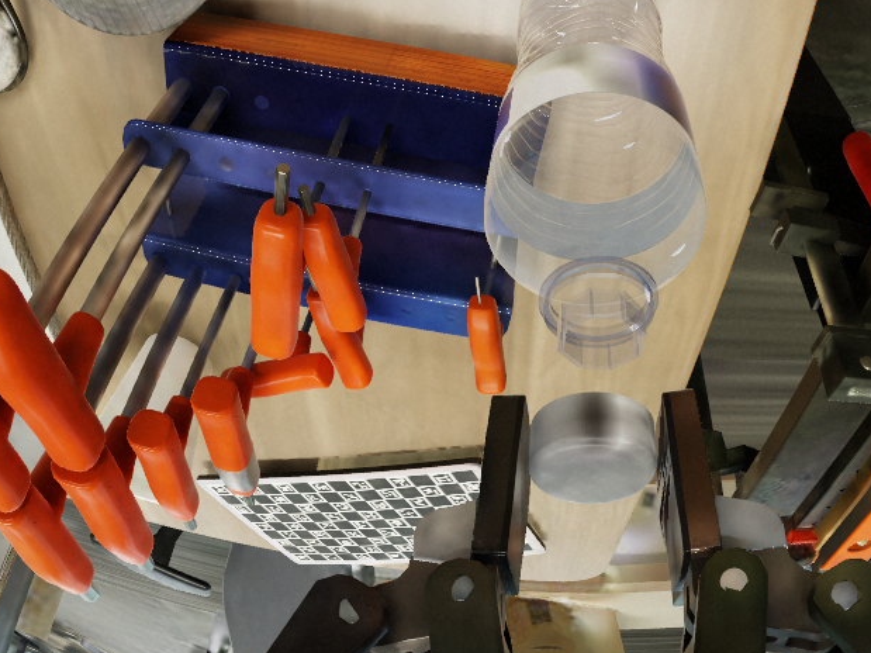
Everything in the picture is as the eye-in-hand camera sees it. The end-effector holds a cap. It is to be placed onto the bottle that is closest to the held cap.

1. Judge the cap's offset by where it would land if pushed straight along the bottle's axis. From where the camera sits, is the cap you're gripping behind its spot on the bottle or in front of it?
In front

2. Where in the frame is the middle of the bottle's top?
[601, 342]

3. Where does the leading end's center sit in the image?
[592, 429]

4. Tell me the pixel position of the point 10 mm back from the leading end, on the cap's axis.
[593, 469]

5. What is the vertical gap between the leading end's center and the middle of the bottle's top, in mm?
25.9

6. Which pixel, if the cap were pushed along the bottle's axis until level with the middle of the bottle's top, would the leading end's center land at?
[589, 337]

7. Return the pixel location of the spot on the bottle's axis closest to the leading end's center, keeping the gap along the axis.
[606, 434]
